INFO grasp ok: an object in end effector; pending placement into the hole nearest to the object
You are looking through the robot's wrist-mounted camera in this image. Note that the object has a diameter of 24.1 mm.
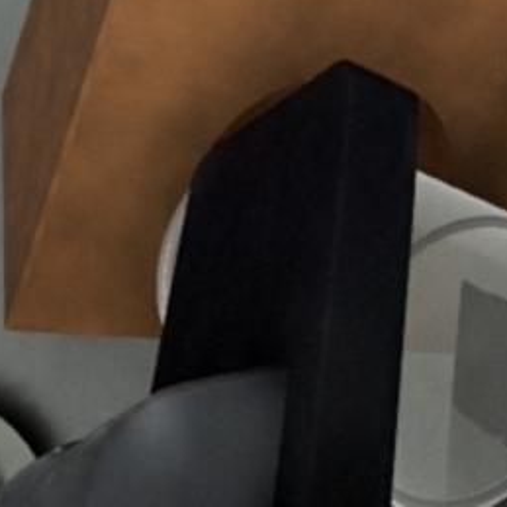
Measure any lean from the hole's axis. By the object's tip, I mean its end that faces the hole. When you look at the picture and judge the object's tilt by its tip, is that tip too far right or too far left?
The tip is too far left.
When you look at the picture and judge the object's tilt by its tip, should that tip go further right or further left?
The tip should go further right.
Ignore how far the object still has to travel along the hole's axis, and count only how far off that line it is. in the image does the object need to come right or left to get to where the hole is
right
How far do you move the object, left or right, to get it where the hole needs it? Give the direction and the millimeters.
6 mm right
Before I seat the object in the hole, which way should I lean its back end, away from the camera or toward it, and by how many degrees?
Away from the camera, by 19.8 degrees.
